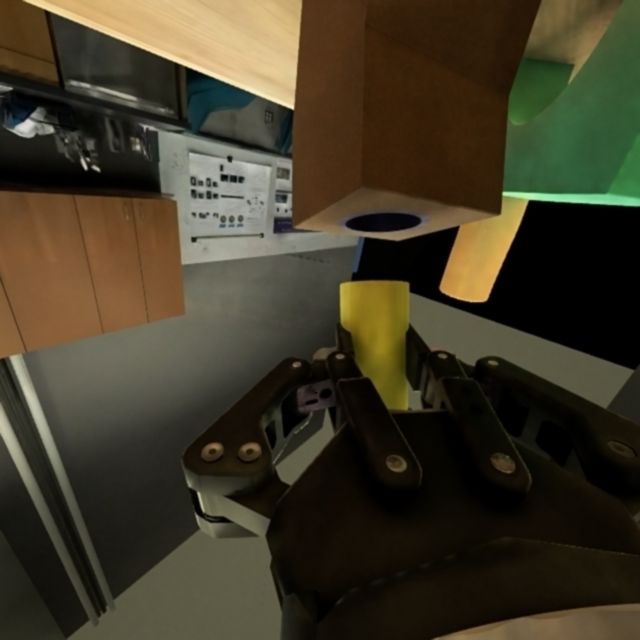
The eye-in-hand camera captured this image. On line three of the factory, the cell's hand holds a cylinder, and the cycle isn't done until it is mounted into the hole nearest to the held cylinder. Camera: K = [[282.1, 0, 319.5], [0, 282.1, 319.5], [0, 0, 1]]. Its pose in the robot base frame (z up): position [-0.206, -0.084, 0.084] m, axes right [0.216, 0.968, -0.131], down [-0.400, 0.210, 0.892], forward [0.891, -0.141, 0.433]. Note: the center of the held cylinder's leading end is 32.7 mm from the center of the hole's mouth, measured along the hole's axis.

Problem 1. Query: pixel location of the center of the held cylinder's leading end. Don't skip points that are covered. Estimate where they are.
(373, 283)

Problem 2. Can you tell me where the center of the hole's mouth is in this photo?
(382, 223)

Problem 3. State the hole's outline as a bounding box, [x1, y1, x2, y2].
[345, 212, 421, 232]

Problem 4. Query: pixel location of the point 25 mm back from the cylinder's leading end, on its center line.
(373, 328)

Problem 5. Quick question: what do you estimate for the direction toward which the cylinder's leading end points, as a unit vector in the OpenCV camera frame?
[0.00, -1.00, -0.04]

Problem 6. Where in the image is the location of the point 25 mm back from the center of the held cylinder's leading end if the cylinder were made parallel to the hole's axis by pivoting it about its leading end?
(372, 328)

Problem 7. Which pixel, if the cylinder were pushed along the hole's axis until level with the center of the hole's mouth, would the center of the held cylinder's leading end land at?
(375, 224)

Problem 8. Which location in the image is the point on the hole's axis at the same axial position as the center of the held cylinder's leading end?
(380, 283)

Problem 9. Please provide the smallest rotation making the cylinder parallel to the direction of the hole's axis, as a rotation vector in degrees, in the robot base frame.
[1, 3, 0]

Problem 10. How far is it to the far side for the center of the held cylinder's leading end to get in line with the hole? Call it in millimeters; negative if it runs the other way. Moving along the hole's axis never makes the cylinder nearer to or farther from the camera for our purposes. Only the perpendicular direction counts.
-0.3

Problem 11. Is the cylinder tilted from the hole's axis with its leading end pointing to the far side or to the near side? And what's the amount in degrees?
3 degrees to the far side

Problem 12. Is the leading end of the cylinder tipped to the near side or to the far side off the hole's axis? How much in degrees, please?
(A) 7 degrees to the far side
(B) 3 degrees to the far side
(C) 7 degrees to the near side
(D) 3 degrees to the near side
B

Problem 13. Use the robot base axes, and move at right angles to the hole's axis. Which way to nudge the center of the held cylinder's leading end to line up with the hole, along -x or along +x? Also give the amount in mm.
Unclear from this view: somewhere between 6.0 mm -x and 4.0 mm +x. A closer look or another angle would help.

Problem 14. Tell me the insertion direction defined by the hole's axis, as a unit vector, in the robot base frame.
[0.32, -0.18, -0.93]
